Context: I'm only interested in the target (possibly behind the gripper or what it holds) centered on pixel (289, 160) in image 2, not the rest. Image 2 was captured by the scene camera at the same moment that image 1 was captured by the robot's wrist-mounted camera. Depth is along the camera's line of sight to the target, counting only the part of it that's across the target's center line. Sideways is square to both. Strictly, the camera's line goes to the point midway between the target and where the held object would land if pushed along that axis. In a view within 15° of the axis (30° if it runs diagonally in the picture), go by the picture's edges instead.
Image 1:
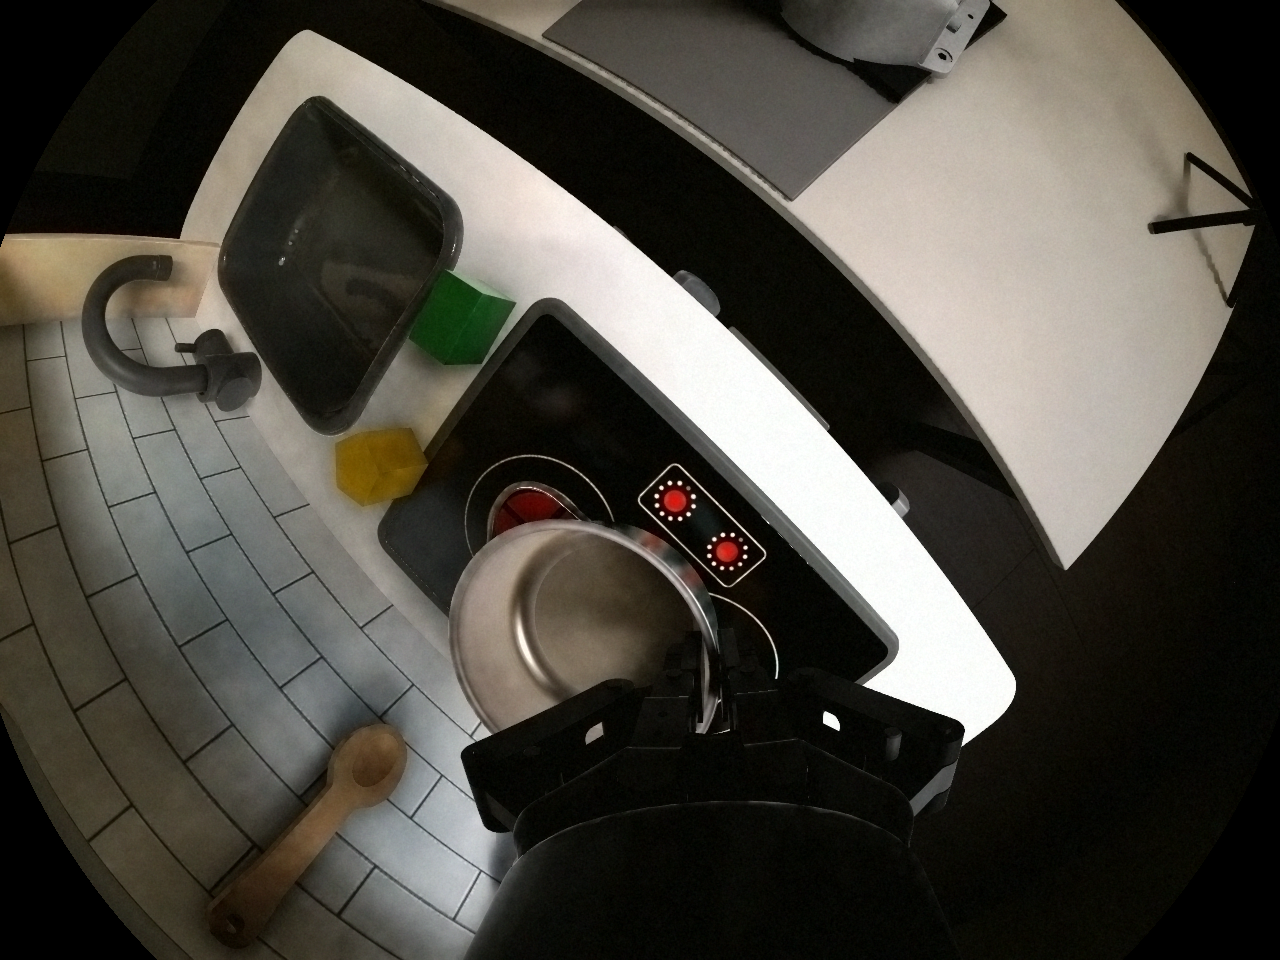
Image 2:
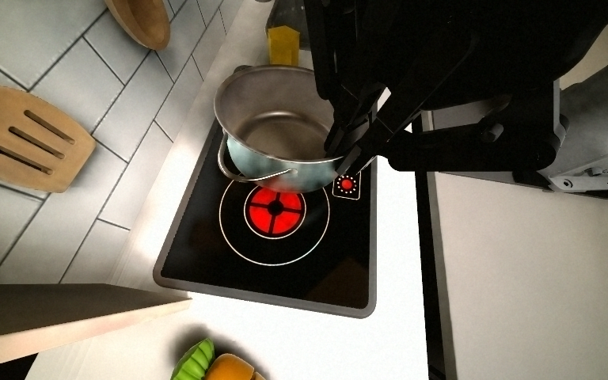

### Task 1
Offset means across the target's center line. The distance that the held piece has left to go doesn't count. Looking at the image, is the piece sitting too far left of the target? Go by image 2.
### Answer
Yes
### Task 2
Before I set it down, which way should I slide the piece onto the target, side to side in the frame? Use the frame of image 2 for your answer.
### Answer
Right
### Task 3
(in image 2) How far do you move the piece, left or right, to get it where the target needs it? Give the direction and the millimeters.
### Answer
1.0 mm right
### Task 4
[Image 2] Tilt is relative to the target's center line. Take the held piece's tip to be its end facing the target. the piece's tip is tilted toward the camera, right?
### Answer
yes
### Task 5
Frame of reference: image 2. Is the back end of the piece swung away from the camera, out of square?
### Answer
Yes
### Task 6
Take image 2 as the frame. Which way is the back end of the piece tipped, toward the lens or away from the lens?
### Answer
Away from the lens
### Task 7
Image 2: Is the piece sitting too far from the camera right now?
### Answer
No
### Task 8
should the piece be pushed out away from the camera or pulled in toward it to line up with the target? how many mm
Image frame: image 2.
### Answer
pushed out away from the camera, 1.9 mm
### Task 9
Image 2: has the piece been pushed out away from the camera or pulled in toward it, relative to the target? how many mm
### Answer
pulled in toward the camera, 1.9 mm
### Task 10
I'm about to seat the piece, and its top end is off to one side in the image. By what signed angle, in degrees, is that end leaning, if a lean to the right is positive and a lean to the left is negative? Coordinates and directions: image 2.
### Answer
7°
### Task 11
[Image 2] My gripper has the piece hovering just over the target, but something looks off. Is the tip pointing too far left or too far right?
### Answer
Too far left.
